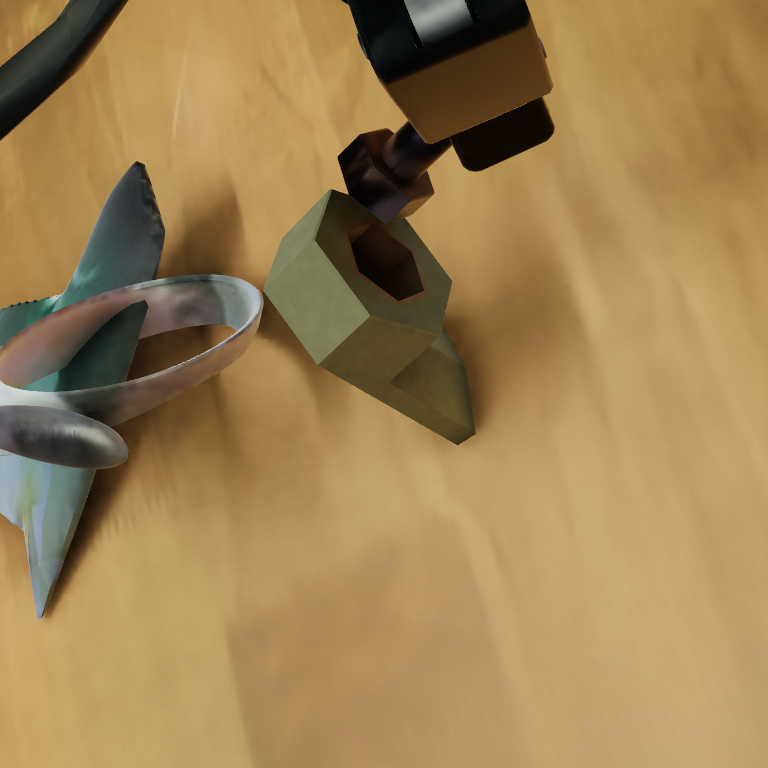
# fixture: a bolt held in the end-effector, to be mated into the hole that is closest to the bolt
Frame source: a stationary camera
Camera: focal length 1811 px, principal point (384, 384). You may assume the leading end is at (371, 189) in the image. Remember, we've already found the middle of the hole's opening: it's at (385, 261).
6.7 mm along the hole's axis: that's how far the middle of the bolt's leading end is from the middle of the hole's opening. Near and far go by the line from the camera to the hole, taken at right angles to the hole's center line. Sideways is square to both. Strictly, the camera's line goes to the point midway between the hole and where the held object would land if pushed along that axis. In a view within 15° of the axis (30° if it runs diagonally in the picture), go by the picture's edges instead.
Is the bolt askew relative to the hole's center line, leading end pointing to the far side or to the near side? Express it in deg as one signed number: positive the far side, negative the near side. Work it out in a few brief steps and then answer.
If it were straight, the bolt would be seen about 59° from end-on
It's seen about 60° from end-on
Its rear end leans 60 - 59 = 1° to the far side, so its leading end points to the near side
Final answer: -1
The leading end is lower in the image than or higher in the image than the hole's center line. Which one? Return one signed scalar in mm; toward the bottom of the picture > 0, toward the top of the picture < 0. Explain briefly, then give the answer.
Leading end at (371, 189), hole at (385, 261)
Gap along the axis ≈ 6.7 mm
Pushed straight in, it lands at (354, 206)
Its miss has a component of 61.3 px toward the top of the picture
Scale that way ≈ 4.24 px/mm
Offset = 61.3 / 4.24 = 14.5 mm
Final answer: -14.5
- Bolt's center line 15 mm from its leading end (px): (412, 150)
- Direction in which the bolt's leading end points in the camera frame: [-0.63, 0.54, 0.55]
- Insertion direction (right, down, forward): [-0.61, 0.55, 0.57]
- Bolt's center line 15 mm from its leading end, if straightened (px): (410, 150)
